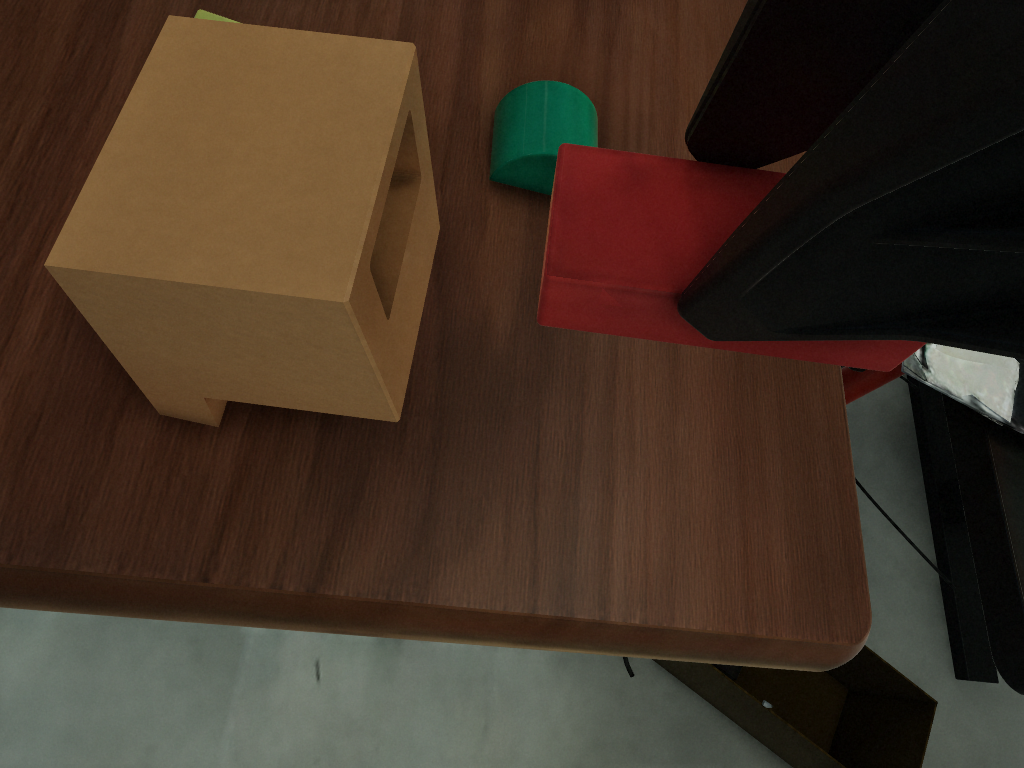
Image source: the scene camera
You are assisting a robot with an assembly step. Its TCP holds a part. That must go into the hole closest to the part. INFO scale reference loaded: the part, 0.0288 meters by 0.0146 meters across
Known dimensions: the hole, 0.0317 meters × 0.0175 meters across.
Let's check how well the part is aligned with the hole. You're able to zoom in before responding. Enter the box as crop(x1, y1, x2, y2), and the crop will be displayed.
crop(190, 0, 780, 590)
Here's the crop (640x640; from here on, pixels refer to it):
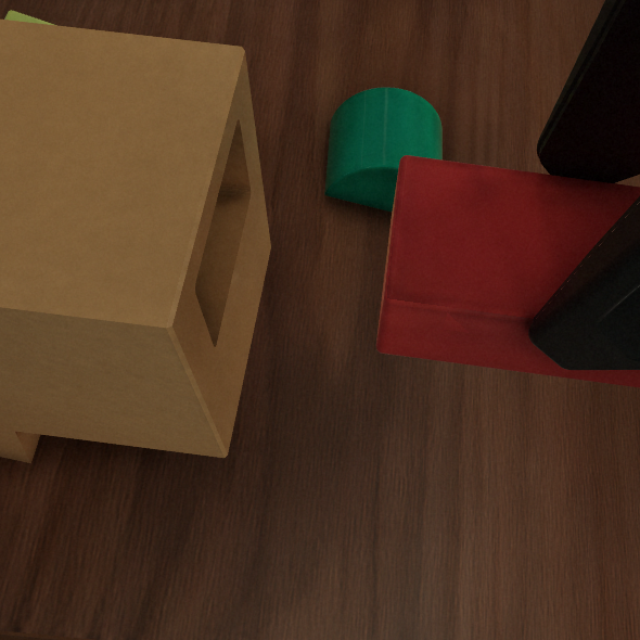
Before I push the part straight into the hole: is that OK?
Not yet. Roll the part 4° counterclockwise, as seen from its tail end. Then slide it straight in.
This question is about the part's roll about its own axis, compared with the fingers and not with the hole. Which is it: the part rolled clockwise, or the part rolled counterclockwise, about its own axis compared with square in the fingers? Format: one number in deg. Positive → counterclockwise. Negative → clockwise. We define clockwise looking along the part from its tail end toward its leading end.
-9
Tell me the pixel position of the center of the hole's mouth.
[226, 234]
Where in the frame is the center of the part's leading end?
[386, 252]
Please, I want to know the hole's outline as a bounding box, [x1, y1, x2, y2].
[194, 114, 251, 350]
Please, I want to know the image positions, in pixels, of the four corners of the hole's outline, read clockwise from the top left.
[238, 114], [251, 193], [215, 350], [194, 288]
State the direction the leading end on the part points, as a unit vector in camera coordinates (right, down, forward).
[-0.99, -0.13, -0.01]
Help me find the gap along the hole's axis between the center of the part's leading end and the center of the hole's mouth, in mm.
25.0
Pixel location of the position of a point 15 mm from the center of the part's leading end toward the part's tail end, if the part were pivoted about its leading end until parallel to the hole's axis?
[483, 264]
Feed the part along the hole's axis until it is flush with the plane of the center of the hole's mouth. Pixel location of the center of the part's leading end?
[227, 233]
